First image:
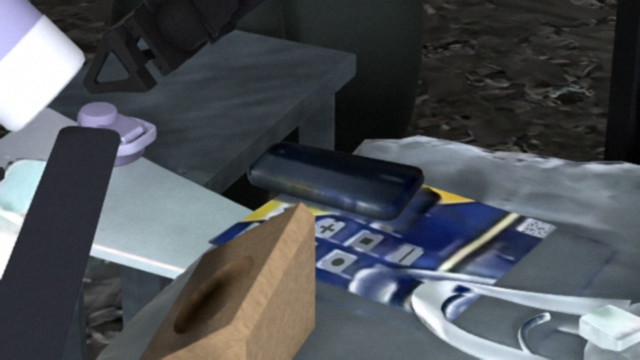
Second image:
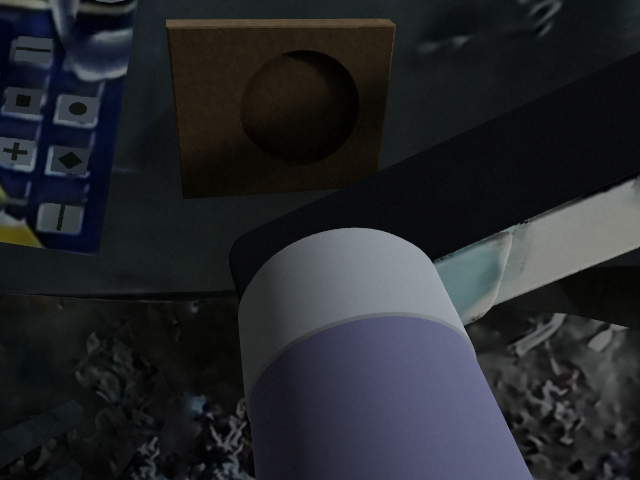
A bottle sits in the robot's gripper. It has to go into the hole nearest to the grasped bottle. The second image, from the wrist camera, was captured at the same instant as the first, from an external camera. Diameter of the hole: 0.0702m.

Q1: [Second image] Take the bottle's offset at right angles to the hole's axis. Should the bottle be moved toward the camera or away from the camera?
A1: away from the camera

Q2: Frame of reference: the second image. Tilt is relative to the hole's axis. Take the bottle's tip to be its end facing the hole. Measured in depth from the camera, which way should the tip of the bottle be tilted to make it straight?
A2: Away from the camera

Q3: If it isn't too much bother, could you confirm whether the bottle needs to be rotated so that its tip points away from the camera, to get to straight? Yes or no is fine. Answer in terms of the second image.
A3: Yes

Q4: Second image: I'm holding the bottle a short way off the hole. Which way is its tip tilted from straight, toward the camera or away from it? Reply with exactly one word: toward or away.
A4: toward

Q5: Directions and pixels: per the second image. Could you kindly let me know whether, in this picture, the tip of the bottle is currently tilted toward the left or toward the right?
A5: The tip is tilted toward the right.

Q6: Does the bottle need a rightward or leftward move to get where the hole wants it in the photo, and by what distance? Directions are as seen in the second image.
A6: Rightward, 17.0 mm
